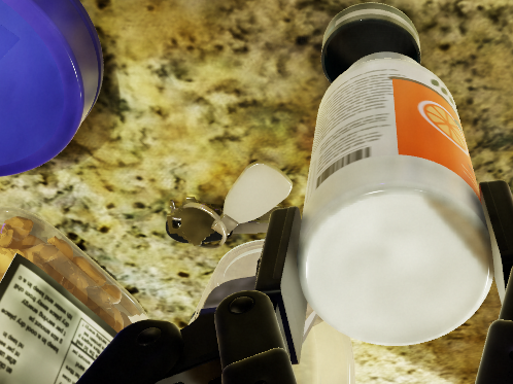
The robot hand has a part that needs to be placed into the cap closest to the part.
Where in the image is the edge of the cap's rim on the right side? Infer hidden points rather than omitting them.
(418, 61)

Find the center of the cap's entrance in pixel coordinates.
(370, 61)

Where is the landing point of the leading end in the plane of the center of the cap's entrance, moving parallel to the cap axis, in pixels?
(385, 77)

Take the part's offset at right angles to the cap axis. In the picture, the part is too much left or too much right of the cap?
Too much right

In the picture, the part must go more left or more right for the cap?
More left

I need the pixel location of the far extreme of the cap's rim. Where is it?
(371, 99)

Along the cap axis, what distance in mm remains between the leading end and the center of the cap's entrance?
12.0 mm

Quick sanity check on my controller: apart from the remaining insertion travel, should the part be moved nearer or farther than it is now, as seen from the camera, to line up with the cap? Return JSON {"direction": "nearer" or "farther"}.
{"direction": "nearer"}

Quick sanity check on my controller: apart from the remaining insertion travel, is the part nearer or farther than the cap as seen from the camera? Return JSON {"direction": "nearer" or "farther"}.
{"direction": "farther"}

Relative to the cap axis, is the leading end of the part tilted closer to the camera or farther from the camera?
farther

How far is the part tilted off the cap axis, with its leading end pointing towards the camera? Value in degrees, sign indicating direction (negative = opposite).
-12

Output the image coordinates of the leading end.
(385, 95)

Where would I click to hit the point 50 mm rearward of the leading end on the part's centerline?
(389, 162)

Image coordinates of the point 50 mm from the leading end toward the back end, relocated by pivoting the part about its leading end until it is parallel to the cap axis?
(387, 187)

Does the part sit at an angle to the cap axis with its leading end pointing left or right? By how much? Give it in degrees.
left, 1 degree

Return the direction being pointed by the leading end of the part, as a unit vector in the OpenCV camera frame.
[0.01, -0.36, 0.93]
